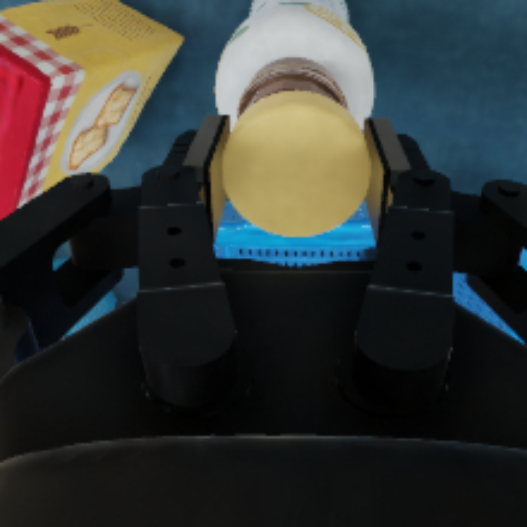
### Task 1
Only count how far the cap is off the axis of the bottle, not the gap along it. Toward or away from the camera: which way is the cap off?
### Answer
Toward the camera
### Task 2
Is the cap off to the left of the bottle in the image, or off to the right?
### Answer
It's off to the right.
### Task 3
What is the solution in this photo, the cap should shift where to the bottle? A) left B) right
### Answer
A
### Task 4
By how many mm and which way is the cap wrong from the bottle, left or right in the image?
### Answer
1.7 mm right
